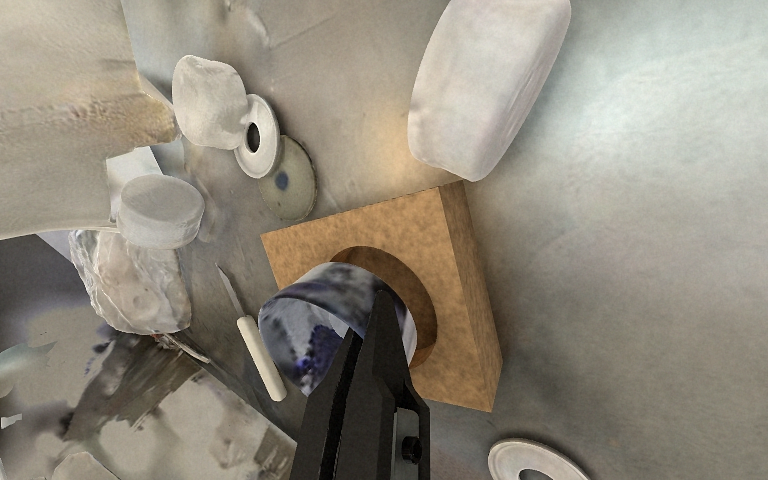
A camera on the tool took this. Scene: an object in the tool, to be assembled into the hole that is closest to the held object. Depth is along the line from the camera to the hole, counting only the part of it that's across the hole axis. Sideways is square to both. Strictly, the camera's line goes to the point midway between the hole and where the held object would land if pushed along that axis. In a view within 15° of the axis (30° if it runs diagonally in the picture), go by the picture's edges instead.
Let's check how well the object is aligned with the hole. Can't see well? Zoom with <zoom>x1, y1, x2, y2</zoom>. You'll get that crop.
<zoom>210, 180, 460, 430</zoom>
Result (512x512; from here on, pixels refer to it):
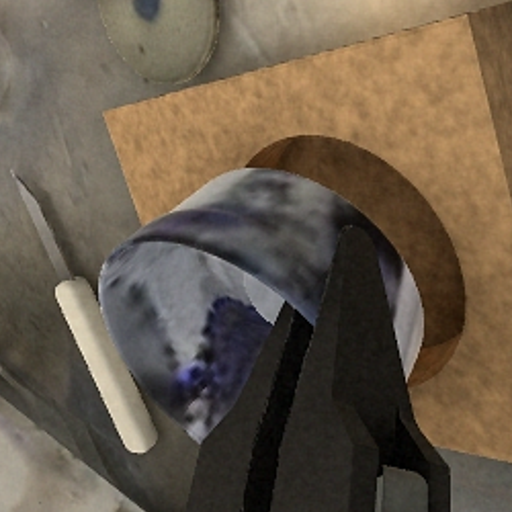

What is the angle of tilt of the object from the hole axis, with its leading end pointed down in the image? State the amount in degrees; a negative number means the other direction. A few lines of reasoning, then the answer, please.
Leading end at (302, 277)
20 mm back along its center line: (250, 344)
If it were straight, that would be at (241, 328)
The difference has a component of 18.3 px down in the image
At about 5.22 px/mm, that's 18.3 / 5.22 = 3.5 mm
Its tail end leans asin(3.5 / 20) = 10° that way, so its leading end points up in the image
Final answer: -10

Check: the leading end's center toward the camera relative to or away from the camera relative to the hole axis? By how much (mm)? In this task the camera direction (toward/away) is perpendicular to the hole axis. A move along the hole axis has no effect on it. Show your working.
Leading end at (302, 277), hole at (333, 267)
Gap along the axis ≈ 9.2 mm
Pushed straight in, it lands at (324, 257)
Its miss has a component of 0.1 px away from the camera
Scale that way ≈ 3.01 px/mm
Offset = 0.1 / 3.01 = 0.0 mm
Final answer: 0.0 mm

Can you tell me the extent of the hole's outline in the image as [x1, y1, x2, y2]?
[229, 135, 465, 391]

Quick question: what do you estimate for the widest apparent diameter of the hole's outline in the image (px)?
285 px

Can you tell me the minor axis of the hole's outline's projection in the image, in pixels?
201 px

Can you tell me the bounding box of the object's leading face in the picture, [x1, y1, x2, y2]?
[198, 164, 425, 374]

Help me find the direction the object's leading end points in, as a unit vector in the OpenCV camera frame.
[0.43, -0.43, 0.79]
